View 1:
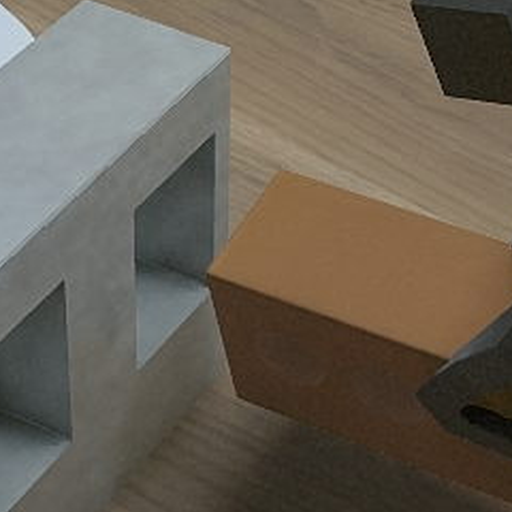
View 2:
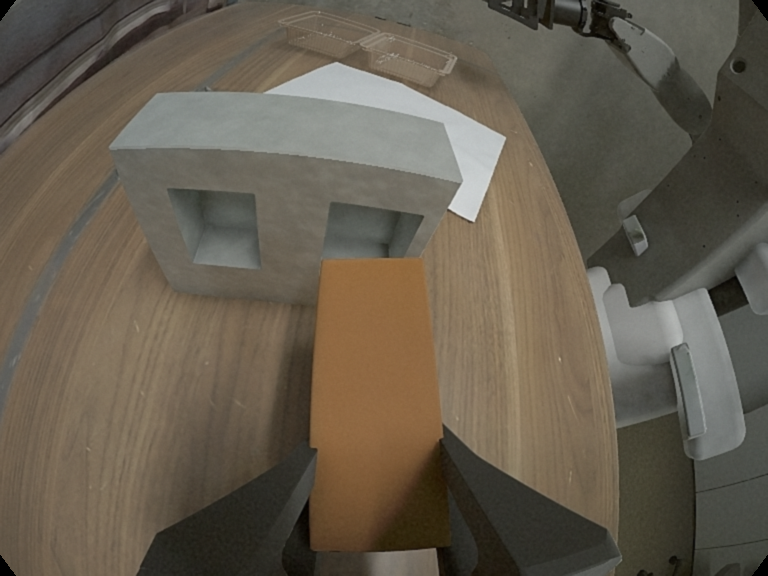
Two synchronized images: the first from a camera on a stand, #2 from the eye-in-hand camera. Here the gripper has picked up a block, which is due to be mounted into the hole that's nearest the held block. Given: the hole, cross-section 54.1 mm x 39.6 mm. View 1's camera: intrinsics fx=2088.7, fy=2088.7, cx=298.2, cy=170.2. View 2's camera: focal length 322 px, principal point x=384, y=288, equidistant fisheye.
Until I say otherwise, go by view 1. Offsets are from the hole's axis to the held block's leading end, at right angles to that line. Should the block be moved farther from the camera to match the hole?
No
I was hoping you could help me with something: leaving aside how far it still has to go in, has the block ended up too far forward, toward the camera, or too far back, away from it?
back
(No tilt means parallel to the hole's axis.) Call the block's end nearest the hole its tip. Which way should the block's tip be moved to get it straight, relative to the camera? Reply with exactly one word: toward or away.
toward
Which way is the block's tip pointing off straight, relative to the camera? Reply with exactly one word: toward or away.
away
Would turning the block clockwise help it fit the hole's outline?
Yes.
